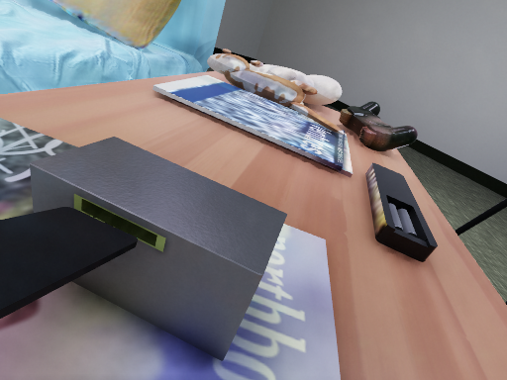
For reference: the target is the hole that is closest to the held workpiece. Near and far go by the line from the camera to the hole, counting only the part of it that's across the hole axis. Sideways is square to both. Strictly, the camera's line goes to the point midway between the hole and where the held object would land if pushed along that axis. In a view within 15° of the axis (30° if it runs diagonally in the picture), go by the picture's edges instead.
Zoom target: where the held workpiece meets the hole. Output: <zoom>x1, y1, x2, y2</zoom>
<zoom>0, 120, 240, 360</zoom>
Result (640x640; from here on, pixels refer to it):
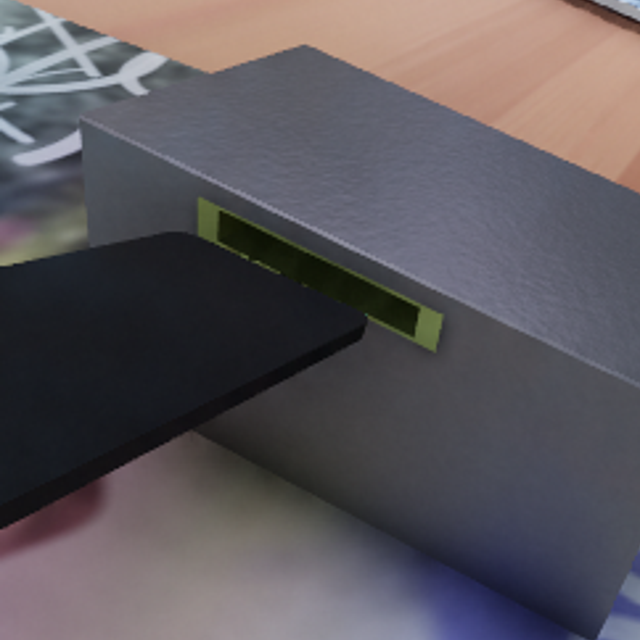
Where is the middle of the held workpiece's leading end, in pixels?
(274, 280)
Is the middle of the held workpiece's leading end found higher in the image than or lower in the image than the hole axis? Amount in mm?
higher, 2.0 mm
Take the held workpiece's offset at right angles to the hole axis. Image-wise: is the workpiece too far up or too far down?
Too far up
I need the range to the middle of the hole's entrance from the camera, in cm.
10.4 cm
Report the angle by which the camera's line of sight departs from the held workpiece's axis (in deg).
40.5 degrees
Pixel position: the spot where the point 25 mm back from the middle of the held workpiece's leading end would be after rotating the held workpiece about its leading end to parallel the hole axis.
(47, 429)
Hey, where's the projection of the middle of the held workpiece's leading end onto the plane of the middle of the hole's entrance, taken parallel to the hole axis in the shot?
(320, 249)
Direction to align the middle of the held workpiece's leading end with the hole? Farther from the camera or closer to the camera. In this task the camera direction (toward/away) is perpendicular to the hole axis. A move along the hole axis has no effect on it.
farther
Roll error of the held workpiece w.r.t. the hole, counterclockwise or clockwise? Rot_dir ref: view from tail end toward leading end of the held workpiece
counterclockwise
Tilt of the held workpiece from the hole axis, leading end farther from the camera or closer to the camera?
farther
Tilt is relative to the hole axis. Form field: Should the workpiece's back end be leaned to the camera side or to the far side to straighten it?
The back end should be leaned 14.7° to the far side.
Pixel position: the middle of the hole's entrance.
(315, 273)
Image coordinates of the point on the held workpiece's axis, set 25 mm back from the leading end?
(54, 354)
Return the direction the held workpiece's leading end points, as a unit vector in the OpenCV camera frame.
[0.18, -0.12, 0.98]
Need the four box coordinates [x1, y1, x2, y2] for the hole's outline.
[217, 209, 420, 338]
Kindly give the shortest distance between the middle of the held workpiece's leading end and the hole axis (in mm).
3.9 mm
